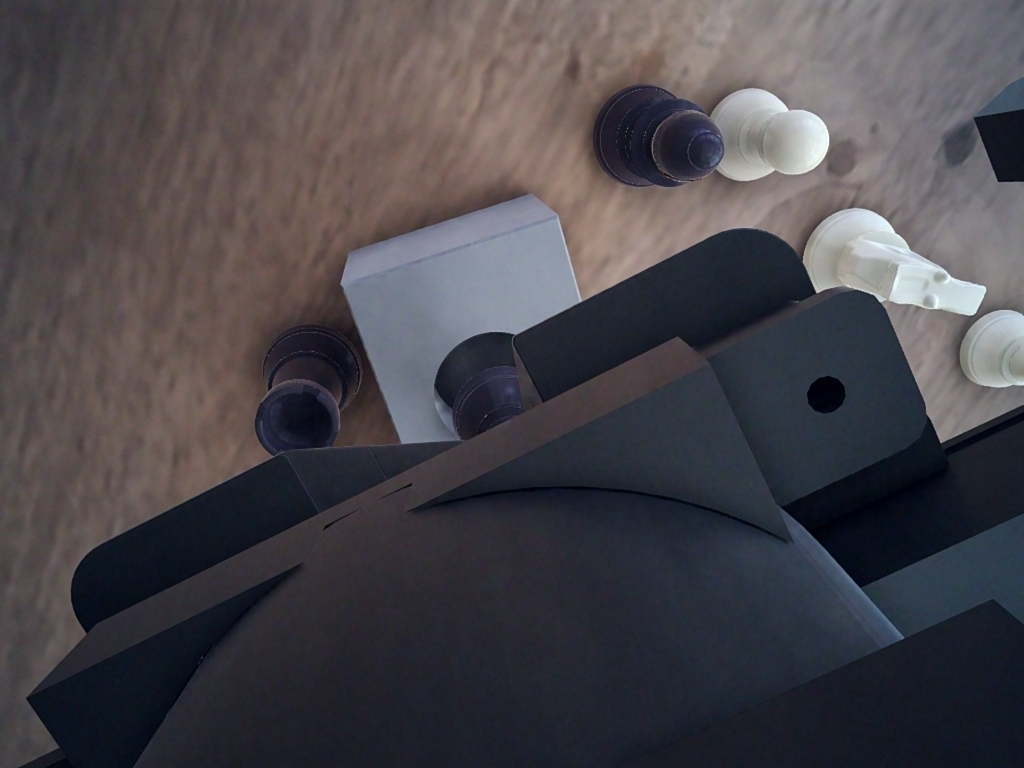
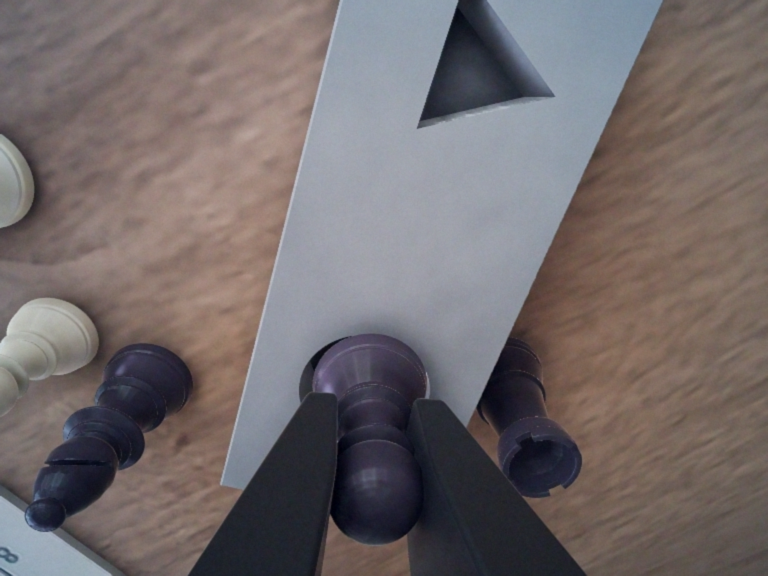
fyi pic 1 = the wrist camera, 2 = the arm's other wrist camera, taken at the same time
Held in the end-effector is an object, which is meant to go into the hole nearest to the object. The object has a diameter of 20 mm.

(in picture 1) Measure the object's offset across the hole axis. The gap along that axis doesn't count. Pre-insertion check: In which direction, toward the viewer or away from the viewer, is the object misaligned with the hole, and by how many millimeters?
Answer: Away from the viewer, 4.0 mm
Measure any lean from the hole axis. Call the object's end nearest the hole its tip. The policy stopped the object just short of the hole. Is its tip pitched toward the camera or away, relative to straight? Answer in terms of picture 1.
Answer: Its tip is pitched toward the camera.
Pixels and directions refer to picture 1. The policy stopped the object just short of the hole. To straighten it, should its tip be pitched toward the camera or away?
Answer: Its tip should be pitched away from the camera.
